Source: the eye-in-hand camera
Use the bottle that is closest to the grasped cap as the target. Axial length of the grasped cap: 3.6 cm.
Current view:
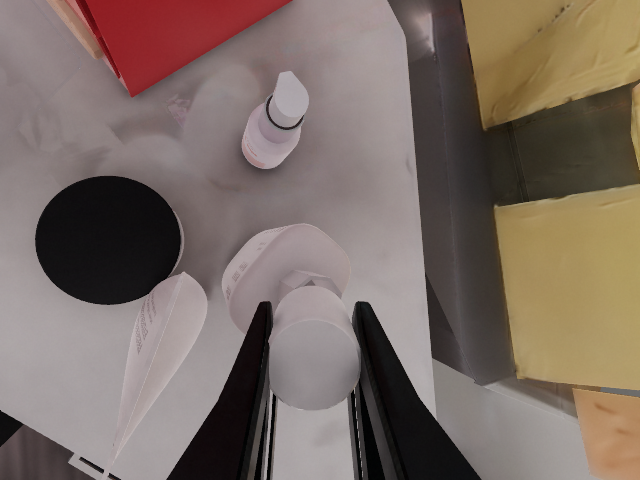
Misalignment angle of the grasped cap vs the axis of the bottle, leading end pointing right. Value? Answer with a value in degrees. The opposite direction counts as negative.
+15.1

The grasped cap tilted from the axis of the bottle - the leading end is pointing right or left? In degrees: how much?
Right, 15.1°

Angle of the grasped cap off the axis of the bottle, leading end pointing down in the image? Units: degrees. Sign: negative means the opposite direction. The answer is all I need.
-4.2

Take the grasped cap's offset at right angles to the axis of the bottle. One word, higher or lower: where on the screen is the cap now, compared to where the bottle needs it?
lower

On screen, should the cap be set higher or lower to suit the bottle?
higher
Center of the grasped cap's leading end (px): (311, 322)
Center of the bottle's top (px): (317, 301)
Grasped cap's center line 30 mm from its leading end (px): (312, 356)
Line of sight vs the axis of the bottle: 19.1°
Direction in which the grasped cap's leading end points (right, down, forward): [-0.03, -0.07, 1.00]
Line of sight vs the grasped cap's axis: 16.8°
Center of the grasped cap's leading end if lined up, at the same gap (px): (328, 307)
